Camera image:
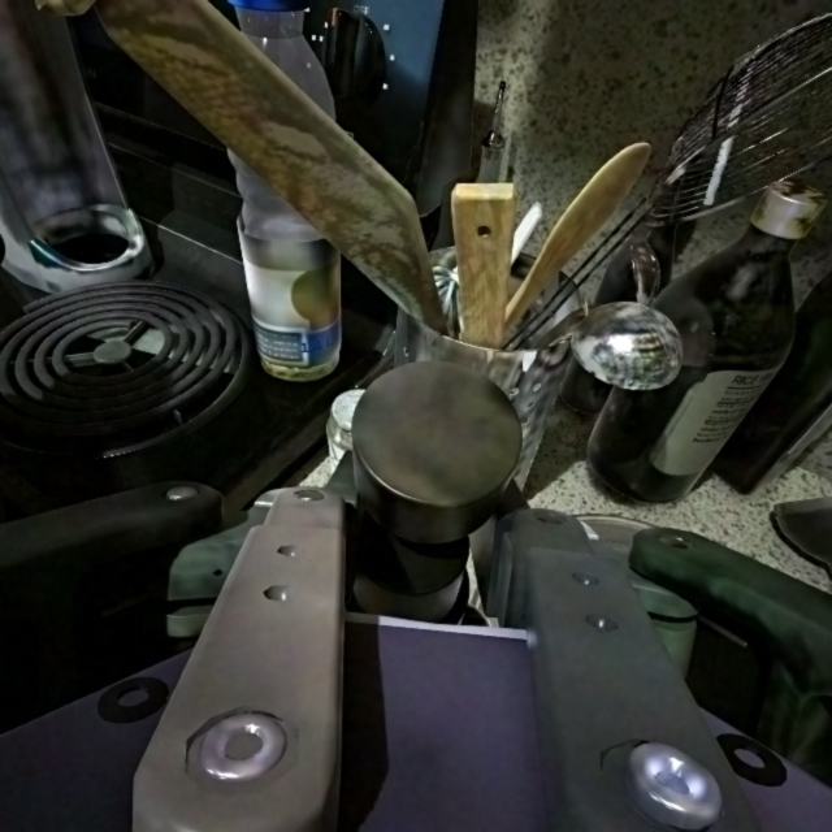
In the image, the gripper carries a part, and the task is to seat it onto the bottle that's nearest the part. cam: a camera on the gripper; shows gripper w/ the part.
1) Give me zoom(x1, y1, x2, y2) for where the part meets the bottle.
zoom(290, 360, 610, 680)
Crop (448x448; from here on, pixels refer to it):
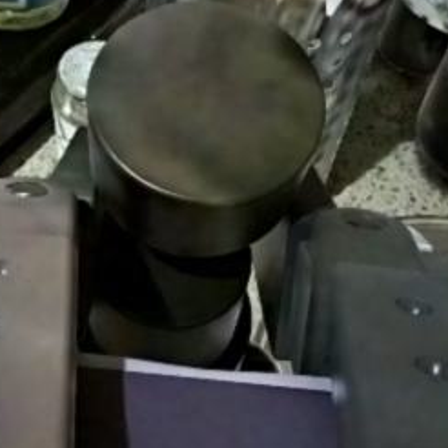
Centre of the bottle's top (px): (170, 250)
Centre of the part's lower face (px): (194, 161)
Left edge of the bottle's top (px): (88, 236)
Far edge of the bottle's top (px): (181, 183)
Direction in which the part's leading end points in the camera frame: [-0.06, 0.55, 0.83]
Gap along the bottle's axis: 11.1 mm
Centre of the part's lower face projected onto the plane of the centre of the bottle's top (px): (187, 205)
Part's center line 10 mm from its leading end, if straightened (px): (201, 116)
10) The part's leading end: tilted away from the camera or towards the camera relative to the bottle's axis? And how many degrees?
11° away
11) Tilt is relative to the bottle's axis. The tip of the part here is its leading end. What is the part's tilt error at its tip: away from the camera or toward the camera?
The tip is off by 11° away from the camera.
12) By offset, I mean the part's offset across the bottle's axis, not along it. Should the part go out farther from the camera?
No
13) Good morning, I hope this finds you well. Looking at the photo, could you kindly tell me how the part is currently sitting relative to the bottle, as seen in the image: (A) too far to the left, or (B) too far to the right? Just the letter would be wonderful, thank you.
B
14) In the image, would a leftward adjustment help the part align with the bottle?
Yes
